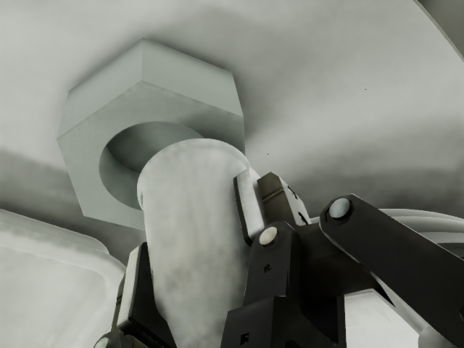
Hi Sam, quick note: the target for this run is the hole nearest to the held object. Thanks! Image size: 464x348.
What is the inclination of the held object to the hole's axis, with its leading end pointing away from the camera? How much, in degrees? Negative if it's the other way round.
+1
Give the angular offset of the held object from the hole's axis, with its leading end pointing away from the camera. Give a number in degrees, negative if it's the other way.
+1
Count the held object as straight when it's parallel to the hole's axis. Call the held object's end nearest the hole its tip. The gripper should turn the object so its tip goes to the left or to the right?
So the tip goes to the right.
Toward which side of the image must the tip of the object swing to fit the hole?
Right
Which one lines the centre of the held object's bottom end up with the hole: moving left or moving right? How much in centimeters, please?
Left, 1.4 cm
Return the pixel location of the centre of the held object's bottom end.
[195, 184]
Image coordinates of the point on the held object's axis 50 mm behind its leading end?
[220, 291]
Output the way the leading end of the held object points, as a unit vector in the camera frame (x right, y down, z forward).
[-0.21, -0.62, 0.75]
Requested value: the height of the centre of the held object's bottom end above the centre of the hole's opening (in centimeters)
1.0 cm
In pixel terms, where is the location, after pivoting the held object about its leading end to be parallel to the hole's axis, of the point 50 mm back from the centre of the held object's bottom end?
[206, 293]
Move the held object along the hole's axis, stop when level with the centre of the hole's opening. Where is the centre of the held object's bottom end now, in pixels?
[193, 167]
